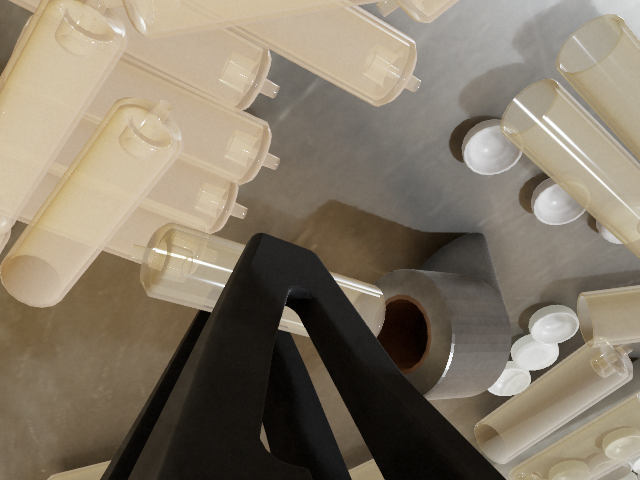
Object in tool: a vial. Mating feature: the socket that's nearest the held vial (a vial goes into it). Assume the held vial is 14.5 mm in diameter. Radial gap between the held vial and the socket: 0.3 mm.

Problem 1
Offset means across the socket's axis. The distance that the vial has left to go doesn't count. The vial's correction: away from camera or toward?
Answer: Toward the camera.

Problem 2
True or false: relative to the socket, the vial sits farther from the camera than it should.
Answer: True

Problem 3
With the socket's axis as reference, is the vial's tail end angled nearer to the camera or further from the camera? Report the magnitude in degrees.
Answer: further, 9.3°

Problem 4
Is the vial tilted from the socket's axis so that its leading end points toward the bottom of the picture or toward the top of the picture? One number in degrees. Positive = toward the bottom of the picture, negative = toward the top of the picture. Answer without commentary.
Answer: 11.6

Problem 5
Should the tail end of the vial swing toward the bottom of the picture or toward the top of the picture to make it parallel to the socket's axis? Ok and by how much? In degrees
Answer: down, 11.6°
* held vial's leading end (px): (366, 317)
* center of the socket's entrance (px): (400, 334)
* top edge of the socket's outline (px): (400, 298)
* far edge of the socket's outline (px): (375, 333)
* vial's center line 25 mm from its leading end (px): (267, 289)
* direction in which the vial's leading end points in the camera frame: [0.83, 0.28, 0.49]
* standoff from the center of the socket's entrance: 3 mm
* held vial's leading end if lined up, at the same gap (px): (389, 334)
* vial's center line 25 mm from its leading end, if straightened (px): (275, 314)
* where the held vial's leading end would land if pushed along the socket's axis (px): (376, 317)
